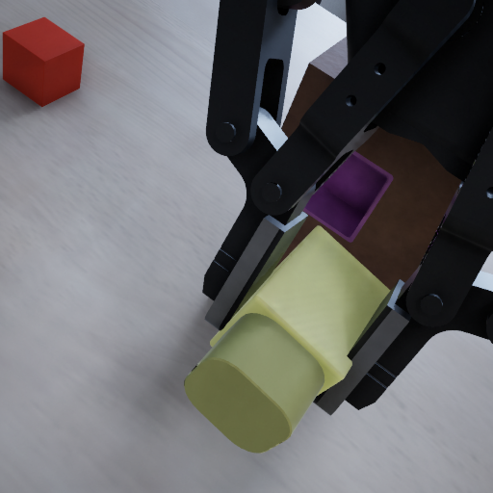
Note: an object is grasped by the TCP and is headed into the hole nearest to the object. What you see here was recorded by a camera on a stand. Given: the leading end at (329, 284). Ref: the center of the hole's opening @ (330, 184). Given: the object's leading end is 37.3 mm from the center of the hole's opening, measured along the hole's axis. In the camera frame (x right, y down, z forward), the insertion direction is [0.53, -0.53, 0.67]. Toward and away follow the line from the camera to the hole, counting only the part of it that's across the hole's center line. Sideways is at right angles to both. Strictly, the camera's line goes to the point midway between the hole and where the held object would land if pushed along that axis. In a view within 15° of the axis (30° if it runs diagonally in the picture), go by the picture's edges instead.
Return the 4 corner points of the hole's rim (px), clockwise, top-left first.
(310, 126), (388, 177), (349, 238), (280, 191)

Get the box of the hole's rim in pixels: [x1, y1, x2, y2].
[280, 126, 388, 238]

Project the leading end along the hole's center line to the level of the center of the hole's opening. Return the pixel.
(374, 224)

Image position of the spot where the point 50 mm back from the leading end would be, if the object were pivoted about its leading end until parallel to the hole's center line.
(244, 395)

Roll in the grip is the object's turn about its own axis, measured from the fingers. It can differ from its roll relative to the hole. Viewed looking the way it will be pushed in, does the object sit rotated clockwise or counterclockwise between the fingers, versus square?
clockwise

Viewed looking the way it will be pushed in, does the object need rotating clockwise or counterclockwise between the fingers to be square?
counterclockwise

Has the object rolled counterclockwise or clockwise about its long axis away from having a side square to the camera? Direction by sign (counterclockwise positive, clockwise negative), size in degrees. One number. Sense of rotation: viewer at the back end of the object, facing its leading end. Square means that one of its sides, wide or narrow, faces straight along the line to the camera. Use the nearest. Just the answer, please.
-8

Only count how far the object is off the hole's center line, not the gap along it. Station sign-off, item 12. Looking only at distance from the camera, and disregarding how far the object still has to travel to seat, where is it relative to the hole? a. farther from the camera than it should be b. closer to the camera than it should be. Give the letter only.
a

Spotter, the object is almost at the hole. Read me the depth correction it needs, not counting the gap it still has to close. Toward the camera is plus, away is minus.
+1 mm

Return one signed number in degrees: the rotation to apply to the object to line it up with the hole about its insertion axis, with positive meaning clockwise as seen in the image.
-11

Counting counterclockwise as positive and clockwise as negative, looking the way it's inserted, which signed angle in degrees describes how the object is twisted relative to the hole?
-11°
